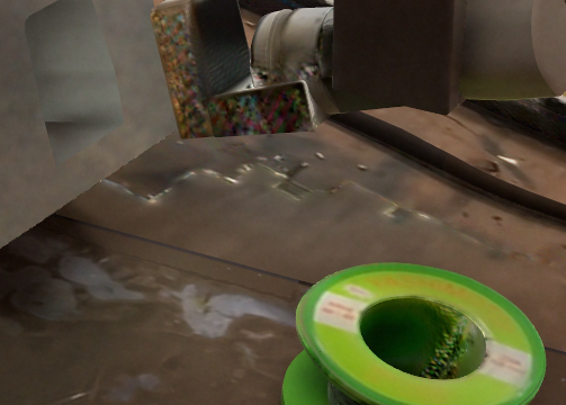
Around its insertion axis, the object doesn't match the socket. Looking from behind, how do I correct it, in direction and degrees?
Counter-clockwise by 2°
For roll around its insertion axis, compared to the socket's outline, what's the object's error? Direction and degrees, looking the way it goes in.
Clockwise 2°
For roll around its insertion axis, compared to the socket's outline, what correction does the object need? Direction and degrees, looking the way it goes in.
Counterclockwise 2°
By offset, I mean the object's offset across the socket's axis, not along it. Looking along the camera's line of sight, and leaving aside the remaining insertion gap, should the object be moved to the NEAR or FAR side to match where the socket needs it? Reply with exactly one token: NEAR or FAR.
NEAR
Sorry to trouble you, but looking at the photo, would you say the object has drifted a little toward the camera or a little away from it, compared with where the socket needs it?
away
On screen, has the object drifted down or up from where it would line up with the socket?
Up
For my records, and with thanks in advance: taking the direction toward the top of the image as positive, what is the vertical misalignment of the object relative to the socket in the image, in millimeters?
+2.2 mm
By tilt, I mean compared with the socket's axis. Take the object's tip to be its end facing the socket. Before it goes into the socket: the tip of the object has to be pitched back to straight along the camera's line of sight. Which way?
Away from the lens
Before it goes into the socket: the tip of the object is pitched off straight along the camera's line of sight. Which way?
Toward the lens
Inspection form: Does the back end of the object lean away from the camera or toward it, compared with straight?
The back end leans 4° away from the camera.
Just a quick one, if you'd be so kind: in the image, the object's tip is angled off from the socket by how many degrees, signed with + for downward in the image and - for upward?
+4°
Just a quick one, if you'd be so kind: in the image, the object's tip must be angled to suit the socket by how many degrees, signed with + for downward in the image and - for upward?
-4°
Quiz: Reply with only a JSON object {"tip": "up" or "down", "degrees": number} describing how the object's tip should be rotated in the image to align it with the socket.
{"tip": "up", "degrees": 4}
